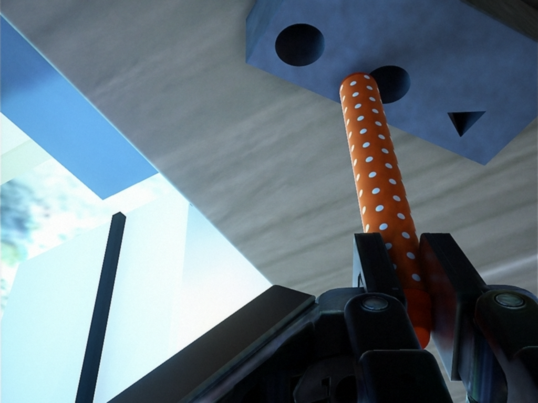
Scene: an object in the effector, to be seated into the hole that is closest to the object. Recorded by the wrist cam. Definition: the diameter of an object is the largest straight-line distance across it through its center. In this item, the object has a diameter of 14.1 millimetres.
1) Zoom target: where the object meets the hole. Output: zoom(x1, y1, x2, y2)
zoom(250, 0, 450, 200)
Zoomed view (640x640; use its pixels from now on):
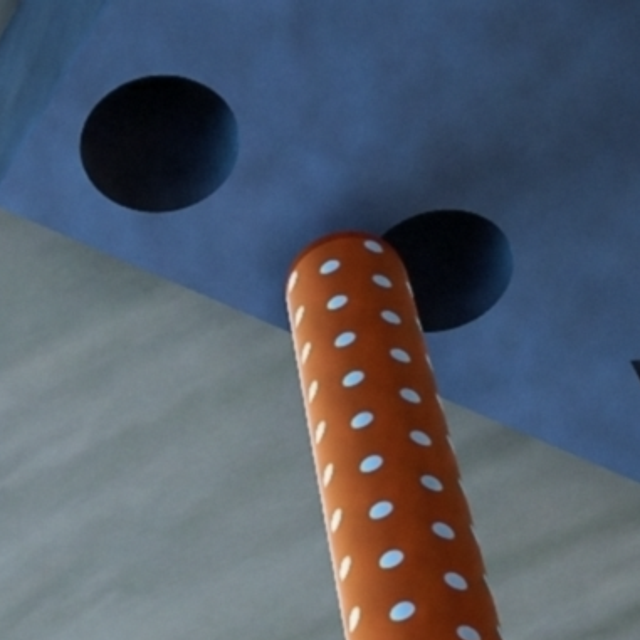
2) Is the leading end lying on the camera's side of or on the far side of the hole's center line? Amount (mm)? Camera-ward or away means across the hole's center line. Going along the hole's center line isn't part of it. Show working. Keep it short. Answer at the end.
Leading end at [344, 281], hole at [437, 272]
Gap along the axis ≈ 6.4 mm
Pushed straight in, it lands at [338, 248]
Its miss has a component of 46.7 px towards the camera
Scale that way ≈ 6.67 px/mm
Offset = 46.7 / 6.67 = 7.0 mm
Final answer: Camera's side, 7.0 mm
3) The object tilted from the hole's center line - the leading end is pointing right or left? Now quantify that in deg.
Left, 1°
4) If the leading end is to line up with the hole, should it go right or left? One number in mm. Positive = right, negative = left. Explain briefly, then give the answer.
Leading end at [344, 281], hole at [437, 272]
Gap along the axis ≈ 6.4 mm
Pushed straight in, it lands at [338, 248]
Its miss has a component of 91.5 px left
Scale that way ≈ 8.49 px/mm
Offset = 91.5 / 8.49 = 10.8 mm
Final answer: 10.8
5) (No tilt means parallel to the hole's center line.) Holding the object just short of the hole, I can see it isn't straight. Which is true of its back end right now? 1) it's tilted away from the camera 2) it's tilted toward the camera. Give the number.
2
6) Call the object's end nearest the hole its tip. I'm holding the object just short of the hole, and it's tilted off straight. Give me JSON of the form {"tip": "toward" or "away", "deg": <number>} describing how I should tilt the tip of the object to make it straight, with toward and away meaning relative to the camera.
{"tip": "toward", "deg": 6}
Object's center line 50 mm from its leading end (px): [401, 541]
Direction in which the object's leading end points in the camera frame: [-0.01, -0.65, 0.76]
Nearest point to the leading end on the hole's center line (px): [445, 305]
